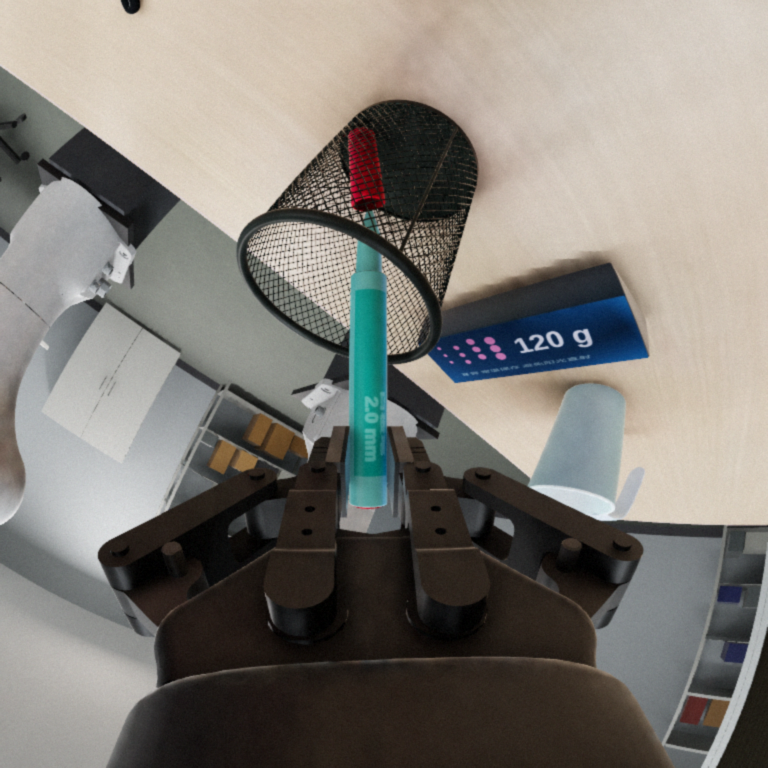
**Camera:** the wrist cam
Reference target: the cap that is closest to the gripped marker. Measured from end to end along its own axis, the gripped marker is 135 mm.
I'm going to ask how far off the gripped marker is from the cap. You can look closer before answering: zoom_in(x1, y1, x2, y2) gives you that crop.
zoom_in(320, 170, 420, 270)
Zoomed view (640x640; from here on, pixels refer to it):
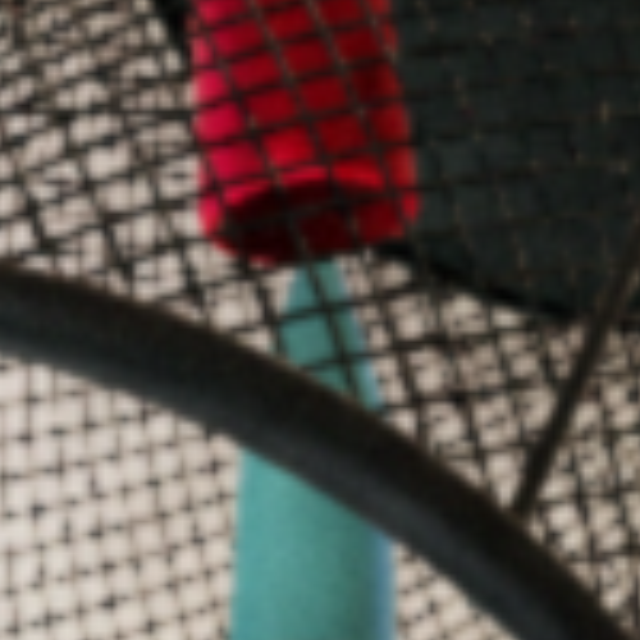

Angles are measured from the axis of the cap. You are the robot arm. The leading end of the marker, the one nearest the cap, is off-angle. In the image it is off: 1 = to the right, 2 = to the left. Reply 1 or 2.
1

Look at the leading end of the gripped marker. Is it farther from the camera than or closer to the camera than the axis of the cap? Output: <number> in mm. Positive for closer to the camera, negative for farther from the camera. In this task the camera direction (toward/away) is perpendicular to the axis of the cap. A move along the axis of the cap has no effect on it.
0

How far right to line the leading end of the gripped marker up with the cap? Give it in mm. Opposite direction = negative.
0

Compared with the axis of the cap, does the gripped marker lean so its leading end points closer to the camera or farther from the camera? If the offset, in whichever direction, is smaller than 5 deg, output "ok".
Farther

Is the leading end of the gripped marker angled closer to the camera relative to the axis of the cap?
No
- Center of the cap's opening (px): (309,221)
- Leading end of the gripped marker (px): (318,261)
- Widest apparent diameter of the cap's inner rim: 184 px
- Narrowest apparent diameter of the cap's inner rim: 79 px
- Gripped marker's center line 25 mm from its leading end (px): (314,554)
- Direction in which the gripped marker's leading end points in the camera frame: [0.00, -0.99, 0.10]
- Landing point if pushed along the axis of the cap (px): (314,223)
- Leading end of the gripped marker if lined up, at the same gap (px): (313,259)
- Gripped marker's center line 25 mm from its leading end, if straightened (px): (349,567)
